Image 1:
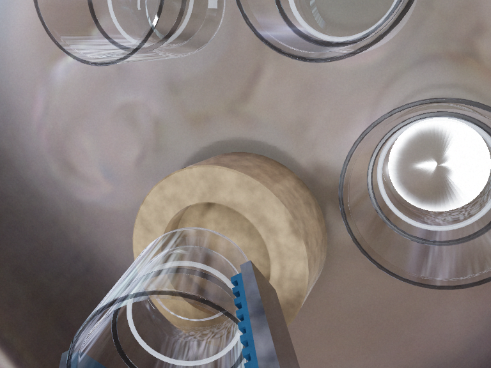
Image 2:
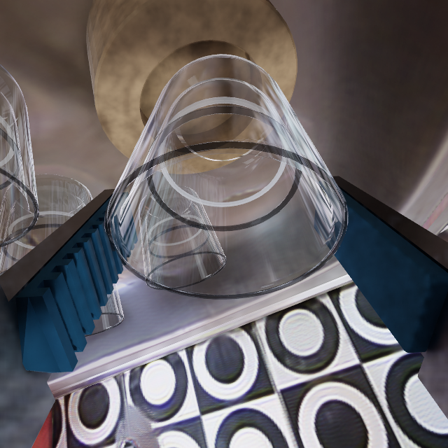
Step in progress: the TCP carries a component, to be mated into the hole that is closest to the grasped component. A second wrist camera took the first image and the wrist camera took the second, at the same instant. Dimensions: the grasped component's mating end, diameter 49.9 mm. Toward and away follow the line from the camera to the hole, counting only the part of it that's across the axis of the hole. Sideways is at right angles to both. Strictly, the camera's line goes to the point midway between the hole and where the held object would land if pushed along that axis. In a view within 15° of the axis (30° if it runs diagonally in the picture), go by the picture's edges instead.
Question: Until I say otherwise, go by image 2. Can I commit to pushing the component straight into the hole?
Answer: No. Swing the component's back end 11.3 deg right and 16.8 deg farther from the camera, pivoting on its leading end. Move the component 0.42 cm left and 0.10 cm farther from the camera. Then slide it straight in.
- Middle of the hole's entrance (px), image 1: (213, 260)
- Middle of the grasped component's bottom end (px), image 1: (195, 279)
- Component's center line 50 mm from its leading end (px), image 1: (173, 358)
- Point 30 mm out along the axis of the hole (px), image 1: (178, 290)
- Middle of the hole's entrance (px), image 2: (203, 106)
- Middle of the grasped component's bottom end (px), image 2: (221, 120)
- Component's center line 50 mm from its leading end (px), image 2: (225, 214)
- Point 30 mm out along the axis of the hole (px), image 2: (226, 159)
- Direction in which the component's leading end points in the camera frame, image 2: [-0.03, -0.75, 0.66]
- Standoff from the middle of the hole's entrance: 1.25 cm
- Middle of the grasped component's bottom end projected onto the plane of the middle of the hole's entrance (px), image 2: (212, 100)
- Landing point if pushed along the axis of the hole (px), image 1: (209, 268)
